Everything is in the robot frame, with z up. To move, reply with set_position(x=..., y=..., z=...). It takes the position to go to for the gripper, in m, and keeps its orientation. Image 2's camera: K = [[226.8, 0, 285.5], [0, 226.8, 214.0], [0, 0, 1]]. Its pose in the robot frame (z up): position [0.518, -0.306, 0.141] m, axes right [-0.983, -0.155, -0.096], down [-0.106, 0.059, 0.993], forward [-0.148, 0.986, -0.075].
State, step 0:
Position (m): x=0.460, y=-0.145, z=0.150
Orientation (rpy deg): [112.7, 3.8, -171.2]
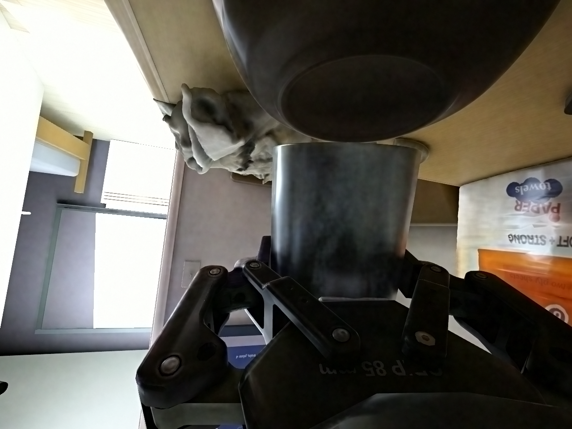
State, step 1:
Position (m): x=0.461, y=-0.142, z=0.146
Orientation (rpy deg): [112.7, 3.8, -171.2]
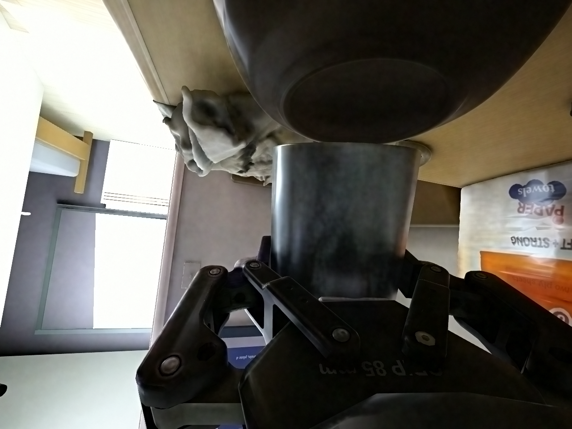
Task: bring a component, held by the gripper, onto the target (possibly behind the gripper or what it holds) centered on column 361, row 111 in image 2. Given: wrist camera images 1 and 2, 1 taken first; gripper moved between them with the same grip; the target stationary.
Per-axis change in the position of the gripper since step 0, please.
x=0.001, y=0.003, z=-0.004
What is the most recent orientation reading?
[112.7, 3.8, -171.2]
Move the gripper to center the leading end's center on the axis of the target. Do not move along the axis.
set_position(x=0.447, y=-0.134, z=0.146)
